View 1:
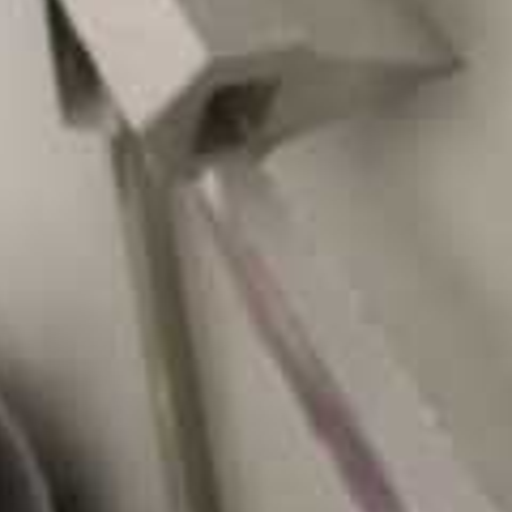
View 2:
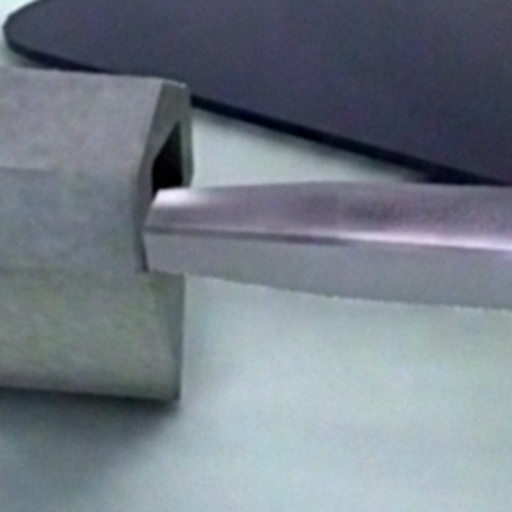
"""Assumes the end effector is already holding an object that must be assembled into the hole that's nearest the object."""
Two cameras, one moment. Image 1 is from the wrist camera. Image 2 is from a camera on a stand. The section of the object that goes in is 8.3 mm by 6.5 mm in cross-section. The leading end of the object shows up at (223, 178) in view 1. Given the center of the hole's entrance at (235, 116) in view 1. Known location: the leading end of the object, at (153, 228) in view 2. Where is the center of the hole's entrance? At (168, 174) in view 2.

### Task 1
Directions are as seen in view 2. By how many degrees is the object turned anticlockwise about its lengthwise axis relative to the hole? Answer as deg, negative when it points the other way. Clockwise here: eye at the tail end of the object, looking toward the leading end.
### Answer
5
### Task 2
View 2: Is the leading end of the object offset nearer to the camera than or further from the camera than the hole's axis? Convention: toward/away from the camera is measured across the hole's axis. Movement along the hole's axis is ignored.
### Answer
nearer
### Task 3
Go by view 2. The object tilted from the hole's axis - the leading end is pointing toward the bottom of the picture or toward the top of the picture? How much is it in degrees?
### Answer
1° down
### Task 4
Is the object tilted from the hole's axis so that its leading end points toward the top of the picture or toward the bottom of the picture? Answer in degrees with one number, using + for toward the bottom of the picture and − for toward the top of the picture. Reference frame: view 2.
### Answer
1
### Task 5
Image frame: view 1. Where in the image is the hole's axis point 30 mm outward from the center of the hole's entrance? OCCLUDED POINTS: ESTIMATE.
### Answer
(407, 385)
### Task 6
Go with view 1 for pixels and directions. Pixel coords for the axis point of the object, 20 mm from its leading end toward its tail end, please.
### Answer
(323, 350)
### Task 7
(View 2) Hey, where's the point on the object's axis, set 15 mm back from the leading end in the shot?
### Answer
(325, 237)
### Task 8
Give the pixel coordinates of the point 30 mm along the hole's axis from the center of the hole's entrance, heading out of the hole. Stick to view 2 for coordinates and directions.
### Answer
(487, 199)
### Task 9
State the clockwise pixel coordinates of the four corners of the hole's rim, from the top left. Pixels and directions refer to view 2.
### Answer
(179, 116), (183, 182), (155, 236), (151, 165)
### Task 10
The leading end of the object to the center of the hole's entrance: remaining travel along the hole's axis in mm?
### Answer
0.9 mm
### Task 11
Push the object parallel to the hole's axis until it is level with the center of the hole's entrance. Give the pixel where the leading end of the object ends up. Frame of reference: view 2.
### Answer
(142, 227)
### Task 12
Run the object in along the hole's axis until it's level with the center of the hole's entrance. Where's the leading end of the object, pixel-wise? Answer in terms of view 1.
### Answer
(219, 171)
